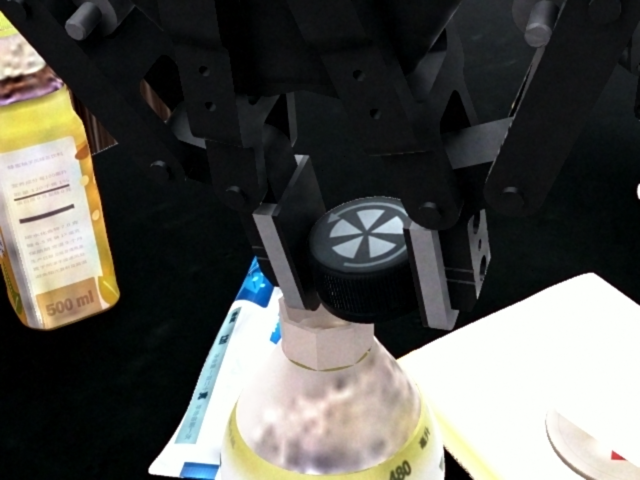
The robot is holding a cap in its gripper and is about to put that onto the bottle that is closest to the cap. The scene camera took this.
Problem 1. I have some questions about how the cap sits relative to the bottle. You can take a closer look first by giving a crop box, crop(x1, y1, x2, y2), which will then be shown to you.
crop(190, 60, 550, 420)
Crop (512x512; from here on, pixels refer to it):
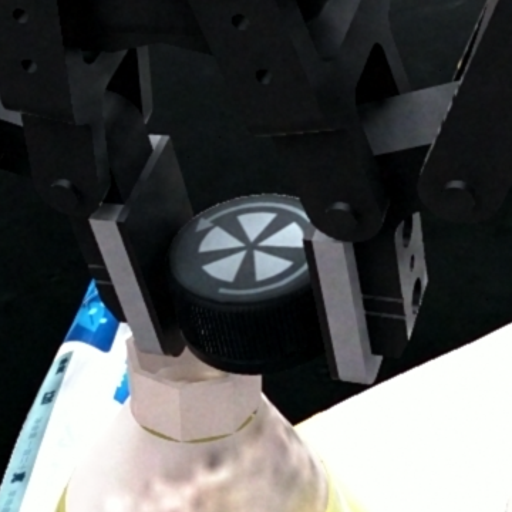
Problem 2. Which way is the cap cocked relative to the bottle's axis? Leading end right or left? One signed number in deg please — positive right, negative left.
9
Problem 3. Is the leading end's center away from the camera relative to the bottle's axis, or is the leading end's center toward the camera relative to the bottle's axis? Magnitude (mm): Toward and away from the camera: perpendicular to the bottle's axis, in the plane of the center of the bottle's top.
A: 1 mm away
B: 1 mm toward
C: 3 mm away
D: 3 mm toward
D
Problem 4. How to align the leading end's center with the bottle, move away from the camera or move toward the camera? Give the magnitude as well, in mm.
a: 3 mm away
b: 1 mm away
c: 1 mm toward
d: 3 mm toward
a
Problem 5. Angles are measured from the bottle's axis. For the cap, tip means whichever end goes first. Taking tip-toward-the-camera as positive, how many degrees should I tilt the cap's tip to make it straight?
7 degrees
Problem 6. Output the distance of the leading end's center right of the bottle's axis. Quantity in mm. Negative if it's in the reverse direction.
14
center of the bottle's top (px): (192, 346)
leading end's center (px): (265, 313)
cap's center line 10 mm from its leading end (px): (256, 272)
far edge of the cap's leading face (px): (261, 257)
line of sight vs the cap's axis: 48°
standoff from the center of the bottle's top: 9 mm
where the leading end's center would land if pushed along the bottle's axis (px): (265, 352)
